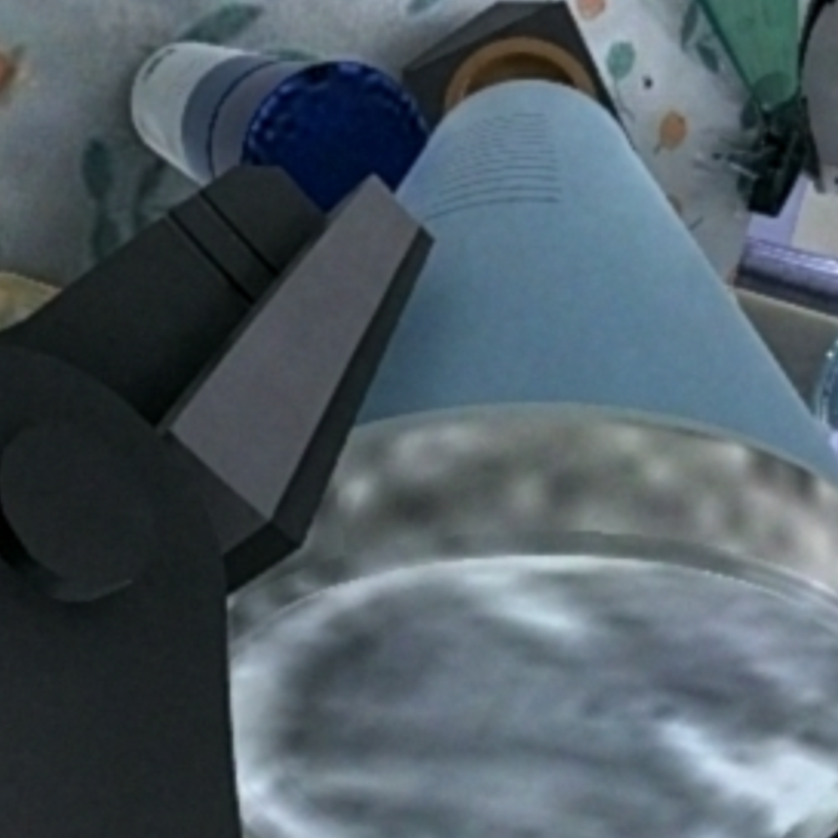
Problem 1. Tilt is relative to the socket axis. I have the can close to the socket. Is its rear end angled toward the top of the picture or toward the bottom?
Bottom
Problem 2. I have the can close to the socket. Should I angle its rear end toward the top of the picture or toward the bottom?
Top
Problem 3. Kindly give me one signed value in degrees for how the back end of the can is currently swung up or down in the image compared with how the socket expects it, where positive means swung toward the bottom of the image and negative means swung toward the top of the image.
+4°
